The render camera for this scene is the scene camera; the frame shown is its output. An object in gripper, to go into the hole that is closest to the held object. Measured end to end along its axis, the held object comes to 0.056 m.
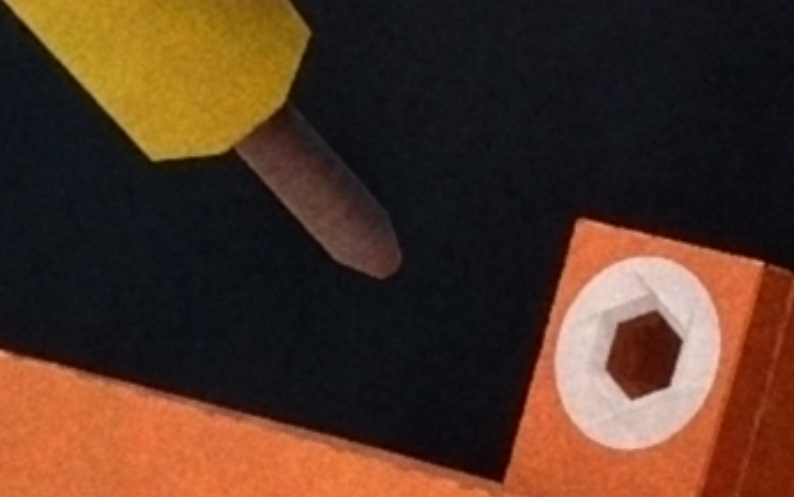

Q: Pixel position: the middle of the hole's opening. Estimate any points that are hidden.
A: [637, 352]
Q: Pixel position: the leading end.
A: [388, 266]
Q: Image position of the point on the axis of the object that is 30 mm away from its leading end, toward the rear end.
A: [162, 13]
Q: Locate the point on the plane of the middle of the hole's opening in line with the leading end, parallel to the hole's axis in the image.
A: [621, 339]
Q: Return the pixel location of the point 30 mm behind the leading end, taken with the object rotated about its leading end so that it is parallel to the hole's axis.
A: [129, 185]
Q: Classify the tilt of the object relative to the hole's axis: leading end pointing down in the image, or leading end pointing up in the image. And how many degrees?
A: down, 23 deg
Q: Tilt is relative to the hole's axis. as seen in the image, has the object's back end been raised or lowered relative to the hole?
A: it's been raised.
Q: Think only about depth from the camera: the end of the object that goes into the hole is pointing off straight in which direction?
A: Toward the camera
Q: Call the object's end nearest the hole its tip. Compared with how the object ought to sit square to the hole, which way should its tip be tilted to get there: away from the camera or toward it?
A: Away from the camera
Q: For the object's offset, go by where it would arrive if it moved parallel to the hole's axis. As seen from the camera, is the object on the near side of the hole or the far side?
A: far
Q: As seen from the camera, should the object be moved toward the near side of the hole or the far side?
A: near
